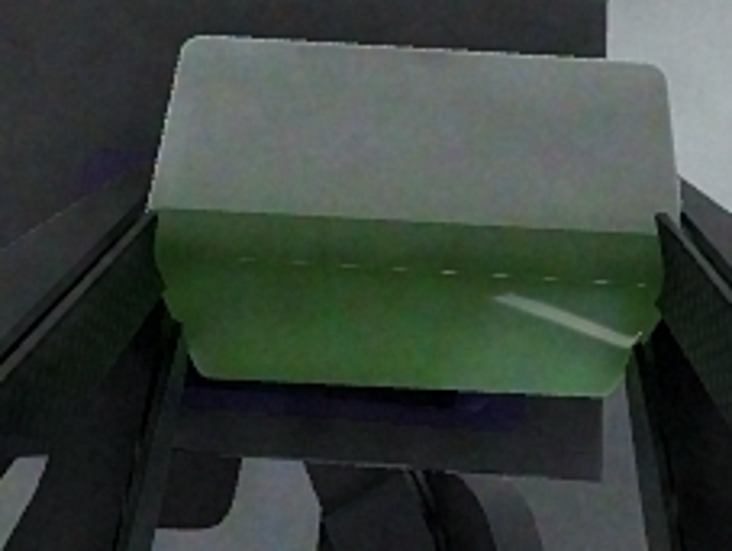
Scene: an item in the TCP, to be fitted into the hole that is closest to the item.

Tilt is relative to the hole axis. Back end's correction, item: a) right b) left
a
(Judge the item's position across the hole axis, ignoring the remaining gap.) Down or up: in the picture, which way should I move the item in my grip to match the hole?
up
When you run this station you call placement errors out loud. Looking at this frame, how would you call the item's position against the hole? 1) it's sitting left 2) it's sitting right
2
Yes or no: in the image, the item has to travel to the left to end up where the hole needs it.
Yes
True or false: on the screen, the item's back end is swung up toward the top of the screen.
True
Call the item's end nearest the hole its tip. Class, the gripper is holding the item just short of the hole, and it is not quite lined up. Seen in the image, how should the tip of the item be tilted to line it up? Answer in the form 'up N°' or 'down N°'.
up 14°
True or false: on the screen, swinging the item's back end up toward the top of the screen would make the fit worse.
True
